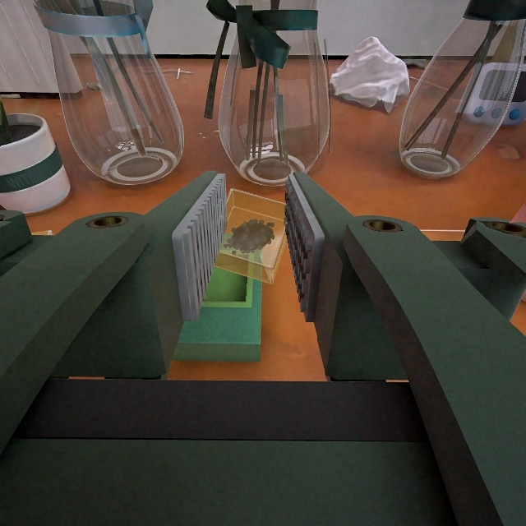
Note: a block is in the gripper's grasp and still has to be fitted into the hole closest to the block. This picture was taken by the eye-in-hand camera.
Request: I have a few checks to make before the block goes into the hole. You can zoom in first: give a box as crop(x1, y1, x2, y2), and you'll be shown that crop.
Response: crop(120, 140, 340, 360)
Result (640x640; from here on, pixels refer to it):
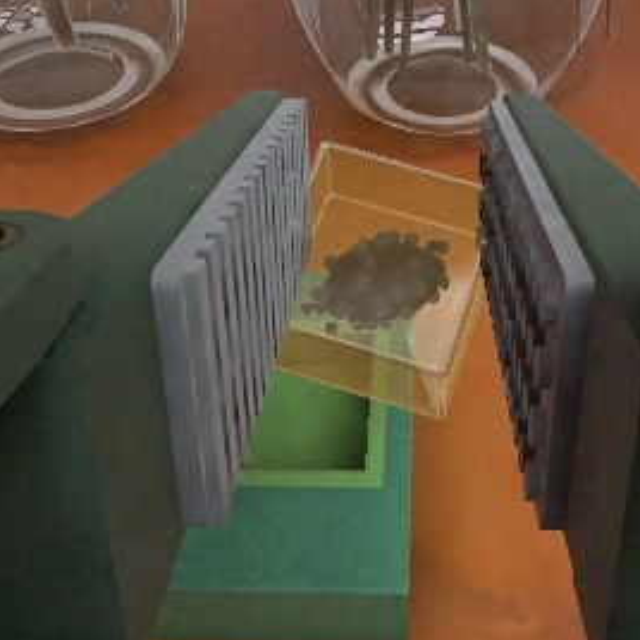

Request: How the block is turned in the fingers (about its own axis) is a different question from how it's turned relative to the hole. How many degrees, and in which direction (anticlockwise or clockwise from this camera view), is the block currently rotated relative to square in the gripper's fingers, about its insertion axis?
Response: 17°, clockwise

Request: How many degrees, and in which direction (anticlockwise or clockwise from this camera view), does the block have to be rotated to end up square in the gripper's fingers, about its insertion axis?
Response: 17°, anticlockwise

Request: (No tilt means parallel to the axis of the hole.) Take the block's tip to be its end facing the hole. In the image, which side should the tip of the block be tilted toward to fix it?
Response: Left

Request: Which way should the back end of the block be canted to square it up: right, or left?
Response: It should be canted right.

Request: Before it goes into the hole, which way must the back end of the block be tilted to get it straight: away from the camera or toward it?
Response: The back end must be tilted 20° away from the camera.

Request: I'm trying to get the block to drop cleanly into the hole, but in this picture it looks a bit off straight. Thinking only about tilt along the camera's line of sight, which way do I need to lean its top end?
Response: Away from the camera

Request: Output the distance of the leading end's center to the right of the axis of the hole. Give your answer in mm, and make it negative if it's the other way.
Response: 17

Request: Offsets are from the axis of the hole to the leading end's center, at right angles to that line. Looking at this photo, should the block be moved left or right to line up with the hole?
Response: It should be moved left.

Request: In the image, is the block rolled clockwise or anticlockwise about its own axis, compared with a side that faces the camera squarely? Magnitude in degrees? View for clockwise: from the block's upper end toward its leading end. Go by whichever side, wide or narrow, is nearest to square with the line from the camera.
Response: clockwise, 22 degrees

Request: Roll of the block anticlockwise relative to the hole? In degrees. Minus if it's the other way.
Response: -17

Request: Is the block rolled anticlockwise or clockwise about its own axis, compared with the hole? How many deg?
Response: clockwise, 17 degrees

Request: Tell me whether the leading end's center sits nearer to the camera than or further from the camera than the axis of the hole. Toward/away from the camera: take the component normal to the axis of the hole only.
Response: nearer

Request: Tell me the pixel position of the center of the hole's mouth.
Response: (287, 396)

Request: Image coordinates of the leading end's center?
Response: (383, 301)

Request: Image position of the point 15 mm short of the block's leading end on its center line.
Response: (380, 252)

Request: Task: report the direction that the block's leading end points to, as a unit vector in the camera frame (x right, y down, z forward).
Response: [-0.01, 0.38, 0.92]

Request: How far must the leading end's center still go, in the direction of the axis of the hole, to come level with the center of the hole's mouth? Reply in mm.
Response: 28 mm

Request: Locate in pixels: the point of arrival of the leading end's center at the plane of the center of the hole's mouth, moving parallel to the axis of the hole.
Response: (386, 416)

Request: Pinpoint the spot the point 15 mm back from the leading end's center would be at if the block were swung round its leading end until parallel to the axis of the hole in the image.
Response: (380, 223)
